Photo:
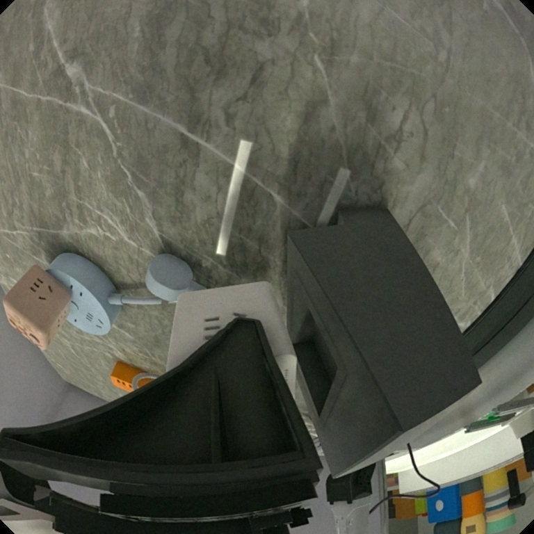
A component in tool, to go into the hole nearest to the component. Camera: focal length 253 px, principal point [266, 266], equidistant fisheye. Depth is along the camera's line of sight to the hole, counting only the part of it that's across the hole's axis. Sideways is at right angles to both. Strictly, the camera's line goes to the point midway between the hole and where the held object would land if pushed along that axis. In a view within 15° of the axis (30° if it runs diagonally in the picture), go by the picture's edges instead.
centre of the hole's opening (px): [308, 353]
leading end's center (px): [283, 346]
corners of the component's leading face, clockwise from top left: [271, 281], [297, 354], [294, 409], [275, 342]
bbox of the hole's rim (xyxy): [291, 279, 337, 417]
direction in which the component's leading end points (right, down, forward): [0.98, -0.14, 0.12]
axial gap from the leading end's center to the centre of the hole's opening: 12 mm
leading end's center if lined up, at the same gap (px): [288, 358]
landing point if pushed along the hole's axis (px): [302, 342]
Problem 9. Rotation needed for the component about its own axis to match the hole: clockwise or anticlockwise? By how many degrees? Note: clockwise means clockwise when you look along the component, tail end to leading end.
clockwise, 5°
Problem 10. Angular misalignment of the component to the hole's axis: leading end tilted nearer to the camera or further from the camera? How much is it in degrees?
nearer, 1°
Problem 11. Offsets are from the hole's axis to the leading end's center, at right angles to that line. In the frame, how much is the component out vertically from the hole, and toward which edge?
7 mm, toward the top edge
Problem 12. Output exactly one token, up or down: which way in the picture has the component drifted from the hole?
up
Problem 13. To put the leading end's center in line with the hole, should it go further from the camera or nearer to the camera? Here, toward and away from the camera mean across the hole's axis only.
nearer
